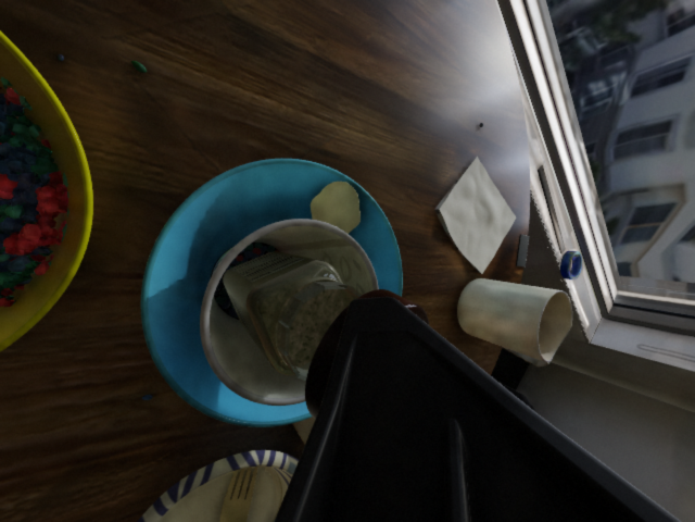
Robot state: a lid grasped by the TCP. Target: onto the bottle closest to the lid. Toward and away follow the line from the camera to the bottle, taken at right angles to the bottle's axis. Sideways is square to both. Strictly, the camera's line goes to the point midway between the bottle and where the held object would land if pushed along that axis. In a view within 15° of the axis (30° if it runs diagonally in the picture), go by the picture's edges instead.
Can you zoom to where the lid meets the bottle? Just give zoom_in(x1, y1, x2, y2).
zoom_in(220, 250, 460, 490)
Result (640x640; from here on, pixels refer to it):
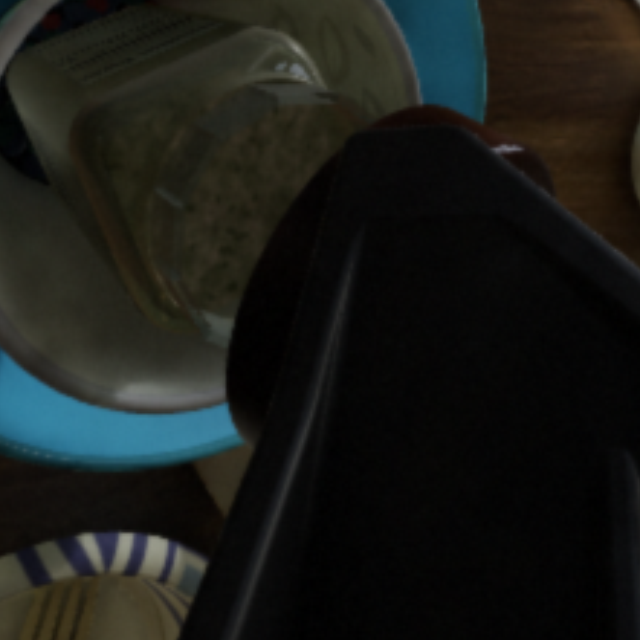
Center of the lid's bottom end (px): [373, 279]
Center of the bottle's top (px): [302, 226]
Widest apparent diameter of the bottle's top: 281 px
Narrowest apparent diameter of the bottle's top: 225 px
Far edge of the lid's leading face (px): [439, 321]
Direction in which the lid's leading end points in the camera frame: [-0.71, -0.29, 0.64]
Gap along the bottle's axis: 1.9 cm
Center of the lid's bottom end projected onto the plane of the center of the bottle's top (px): [298, 228]

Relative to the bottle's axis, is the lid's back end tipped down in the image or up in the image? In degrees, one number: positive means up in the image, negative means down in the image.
-1

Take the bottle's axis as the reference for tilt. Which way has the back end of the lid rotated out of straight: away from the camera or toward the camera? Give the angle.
Away from the camera, 20°
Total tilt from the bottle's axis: 20 deg
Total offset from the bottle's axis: 0.1 cm
